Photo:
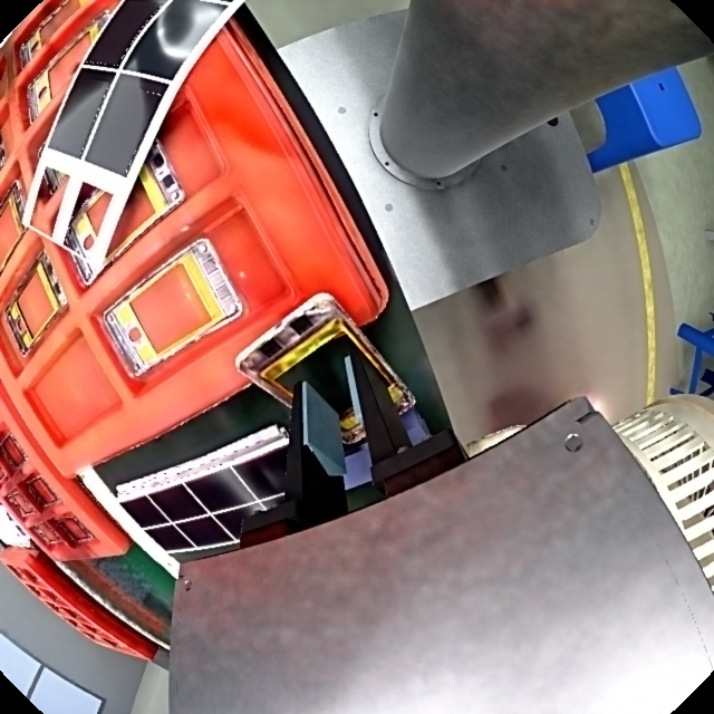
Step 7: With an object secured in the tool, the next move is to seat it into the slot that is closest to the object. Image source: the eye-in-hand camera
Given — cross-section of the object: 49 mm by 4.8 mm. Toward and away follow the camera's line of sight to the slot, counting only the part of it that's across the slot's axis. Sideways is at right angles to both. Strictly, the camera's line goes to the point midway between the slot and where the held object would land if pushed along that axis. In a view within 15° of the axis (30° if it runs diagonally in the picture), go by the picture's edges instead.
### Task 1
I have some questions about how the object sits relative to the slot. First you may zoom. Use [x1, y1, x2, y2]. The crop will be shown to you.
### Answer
[260, 200, 560, 500]
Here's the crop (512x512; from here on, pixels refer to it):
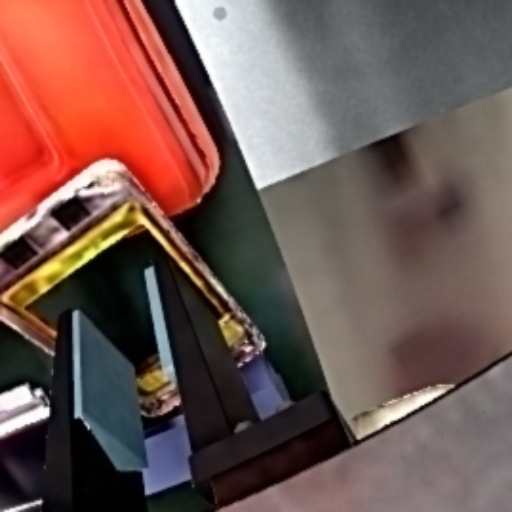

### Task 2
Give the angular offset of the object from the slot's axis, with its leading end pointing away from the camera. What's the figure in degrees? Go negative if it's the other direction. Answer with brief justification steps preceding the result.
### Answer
If it were straight, the object would be seen about 36° from end-on
It's seen about 34° from end-on
Its back end leans 36 - 34 = 2° towards the camera, so its leading end points away from the camera
Answer: 2

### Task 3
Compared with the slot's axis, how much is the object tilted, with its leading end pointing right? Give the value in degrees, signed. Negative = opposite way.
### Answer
6

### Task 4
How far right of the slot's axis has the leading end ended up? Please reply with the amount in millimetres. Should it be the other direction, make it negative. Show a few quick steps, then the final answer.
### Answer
Leading end at (207,380), slot at (164,411)
Gap along the axis ≈ 10.0 mm
Pushed straight in, it lands at (217,392)
Its miss has a component of 52.3 px right
Scale that way ≈ 2.74 px/mm
Offset = 52.3 / 2.74 = 19.1 mm
Answer: 19.1

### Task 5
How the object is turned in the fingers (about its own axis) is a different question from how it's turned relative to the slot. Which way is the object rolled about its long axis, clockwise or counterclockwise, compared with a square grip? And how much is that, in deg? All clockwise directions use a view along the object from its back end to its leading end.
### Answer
6 degrees counterclockwise

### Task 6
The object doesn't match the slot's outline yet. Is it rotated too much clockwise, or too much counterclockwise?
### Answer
It's rotated too much counterclockwise.

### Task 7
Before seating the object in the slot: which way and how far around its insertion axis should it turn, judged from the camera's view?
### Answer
clockwise 7°

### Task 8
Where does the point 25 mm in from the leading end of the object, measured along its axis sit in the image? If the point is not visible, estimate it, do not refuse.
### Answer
(173,350)
